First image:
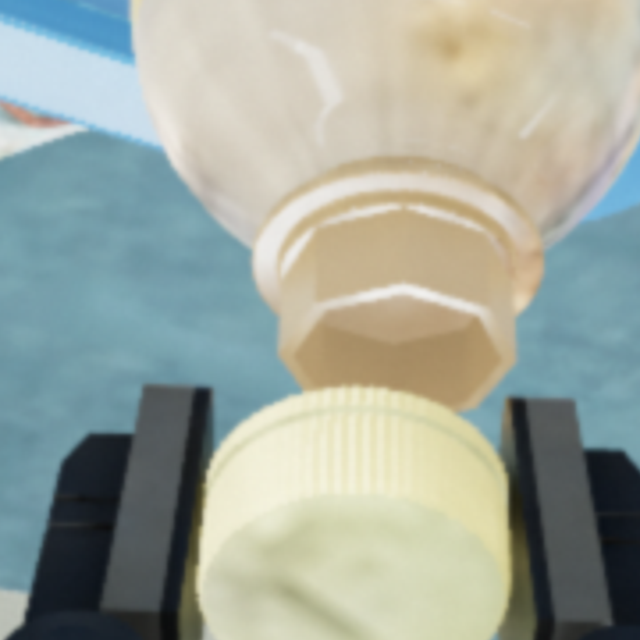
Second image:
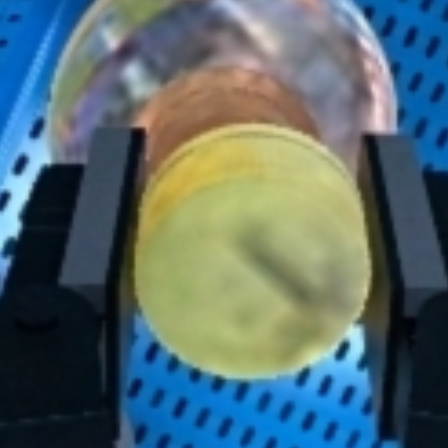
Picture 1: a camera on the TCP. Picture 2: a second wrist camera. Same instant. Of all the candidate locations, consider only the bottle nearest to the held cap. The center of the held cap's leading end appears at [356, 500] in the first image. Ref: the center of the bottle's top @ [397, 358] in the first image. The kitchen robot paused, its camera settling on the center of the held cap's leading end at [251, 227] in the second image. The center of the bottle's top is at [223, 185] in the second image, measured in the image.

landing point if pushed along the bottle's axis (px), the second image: [251, 196]

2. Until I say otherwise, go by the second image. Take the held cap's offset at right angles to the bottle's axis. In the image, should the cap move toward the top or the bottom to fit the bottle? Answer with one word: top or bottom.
top
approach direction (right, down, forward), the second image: [-0.08, -0.03, 1.00]
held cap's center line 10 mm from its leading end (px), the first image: [356, 572]
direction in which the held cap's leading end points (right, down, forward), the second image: [-0.08, -0.26, 0.96]

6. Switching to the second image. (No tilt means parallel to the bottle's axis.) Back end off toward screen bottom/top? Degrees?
Toward screen bottom, 13.6°
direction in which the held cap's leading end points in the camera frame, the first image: [-0.04, -0.69, 0.73]
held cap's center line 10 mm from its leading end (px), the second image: [251, 264]
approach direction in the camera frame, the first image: [-0.03, -0.84, 0.55]
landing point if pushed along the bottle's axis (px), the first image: [358, 348]
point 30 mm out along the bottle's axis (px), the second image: [218, 236]
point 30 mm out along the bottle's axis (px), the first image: [398, 606]

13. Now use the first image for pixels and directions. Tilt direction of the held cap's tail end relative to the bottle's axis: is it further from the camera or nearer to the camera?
nearer

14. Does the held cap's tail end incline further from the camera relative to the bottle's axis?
no
